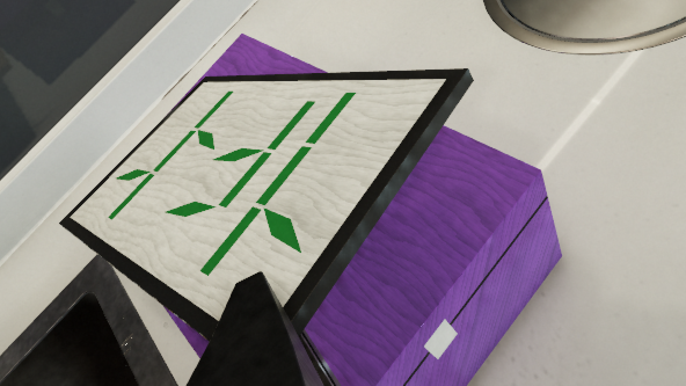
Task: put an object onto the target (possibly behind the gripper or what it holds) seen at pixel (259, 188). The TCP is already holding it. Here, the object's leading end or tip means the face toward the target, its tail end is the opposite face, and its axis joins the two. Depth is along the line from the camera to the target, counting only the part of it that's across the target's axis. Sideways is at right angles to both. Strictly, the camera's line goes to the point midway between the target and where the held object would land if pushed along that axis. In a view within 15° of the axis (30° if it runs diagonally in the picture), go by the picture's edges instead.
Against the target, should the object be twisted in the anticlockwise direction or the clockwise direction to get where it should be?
clockwise
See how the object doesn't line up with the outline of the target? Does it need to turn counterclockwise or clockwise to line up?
clockwise
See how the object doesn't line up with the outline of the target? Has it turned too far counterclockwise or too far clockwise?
counterclockwise
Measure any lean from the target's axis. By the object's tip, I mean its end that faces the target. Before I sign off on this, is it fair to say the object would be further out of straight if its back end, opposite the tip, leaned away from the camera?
Yes
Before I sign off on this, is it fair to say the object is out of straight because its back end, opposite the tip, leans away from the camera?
Yes
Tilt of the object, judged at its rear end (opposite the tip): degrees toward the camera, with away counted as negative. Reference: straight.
-15°
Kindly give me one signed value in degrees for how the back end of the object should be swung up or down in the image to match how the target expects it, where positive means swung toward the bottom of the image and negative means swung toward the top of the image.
+7°
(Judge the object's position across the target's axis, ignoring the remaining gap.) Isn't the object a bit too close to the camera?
Yes
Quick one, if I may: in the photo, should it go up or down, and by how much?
Up, 4.6 mm
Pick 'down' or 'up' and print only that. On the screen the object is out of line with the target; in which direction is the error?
down
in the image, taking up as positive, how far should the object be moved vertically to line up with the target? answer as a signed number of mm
+4.6 mm
